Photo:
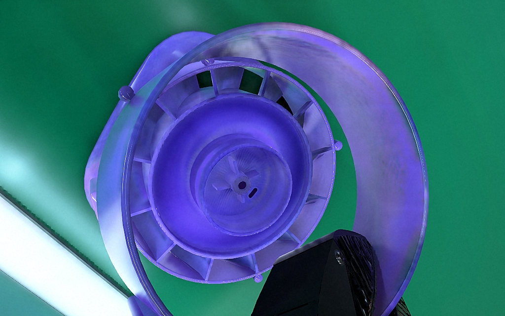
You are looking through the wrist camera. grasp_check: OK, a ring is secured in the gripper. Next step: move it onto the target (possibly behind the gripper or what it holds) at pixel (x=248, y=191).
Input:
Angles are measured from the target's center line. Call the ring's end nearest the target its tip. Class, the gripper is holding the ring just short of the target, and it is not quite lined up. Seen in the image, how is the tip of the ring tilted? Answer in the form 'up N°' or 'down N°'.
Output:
down 18°
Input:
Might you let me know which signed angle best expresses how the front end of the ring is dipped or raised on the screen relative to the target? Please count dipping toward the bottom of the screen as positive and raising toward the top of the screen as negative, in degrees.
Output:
+18°
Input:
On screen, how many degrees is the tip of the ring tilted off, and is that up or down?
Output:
18°, down
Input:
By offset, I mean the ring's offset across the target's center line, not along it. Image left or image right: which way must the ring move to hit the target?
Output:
Image right
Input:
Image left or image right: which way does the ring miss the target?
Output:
Image left
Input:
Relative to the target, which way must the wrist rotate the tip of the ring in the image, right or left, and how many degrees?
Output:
Right, 4 degrees
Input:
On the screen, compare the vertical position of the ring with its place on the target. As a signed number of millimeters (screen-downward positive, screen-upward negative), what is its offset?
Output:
-8 mm
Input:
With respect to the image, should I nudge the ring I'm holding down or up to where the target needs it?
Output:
down
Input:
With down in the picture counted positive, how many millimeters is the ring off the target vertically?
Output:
-8 mm
